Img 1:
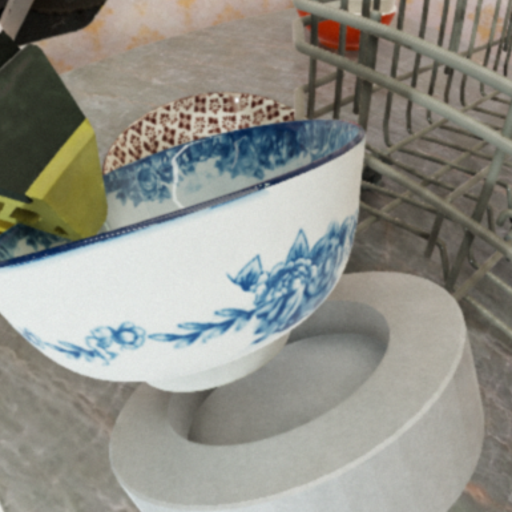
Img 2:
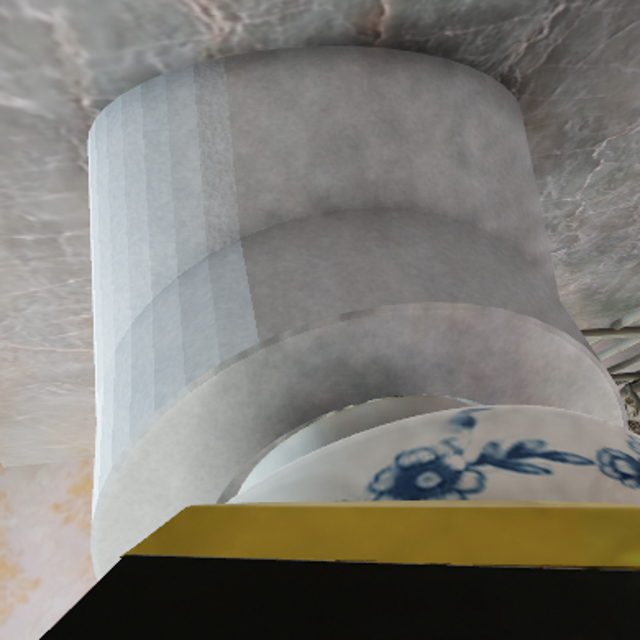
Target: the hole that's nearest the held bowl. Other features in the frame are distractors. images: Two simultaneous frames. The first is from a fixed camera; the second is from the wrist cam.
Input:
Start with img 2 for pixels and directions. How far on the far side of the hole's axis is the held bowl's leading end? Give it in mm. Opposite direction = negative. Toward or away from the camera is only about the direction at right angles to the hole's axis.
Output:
-21.2

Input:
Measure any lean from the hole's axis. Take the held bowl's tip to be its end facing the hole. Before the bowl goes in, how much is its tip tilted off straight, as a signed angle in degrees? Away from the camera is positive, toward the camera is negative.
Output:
-9.1°

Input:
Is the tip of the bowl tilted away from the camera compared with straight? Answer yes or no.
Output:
no

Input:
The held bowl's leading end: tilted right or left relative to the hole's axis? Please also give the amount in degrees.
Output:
2.5 degrees left

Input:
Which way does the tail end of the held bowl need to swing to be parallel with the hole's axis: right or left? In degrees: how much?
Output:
2.5 degrees left

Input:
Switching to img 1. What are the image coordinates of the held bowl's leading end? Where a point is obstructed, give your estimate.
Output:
(214, 345)

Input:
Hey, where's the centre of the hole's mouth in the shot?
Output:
(274, 362)

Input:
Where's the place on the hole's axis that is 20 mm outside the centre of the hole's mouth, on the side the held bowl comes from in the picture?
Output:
(245, 303)

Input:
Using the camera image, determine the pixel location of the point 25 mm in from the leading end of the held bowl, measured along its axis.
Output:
(189, 274)

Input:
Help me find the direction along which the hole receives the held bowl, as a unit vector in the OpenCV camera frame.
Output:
[0.45, 0.80, 0.39]

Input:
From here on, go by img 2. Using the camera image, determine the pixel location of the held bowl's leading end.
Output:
(369, 480)

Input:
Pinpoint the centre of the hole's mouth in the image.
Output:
(380, 521)

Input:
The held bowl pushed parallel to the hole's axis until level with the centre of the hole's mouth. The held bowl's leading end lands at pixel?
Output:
(361, 454)

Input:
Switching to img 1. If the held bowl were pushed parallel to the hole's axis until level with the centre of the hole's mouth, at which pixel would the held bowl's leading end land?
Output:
(223, 362)
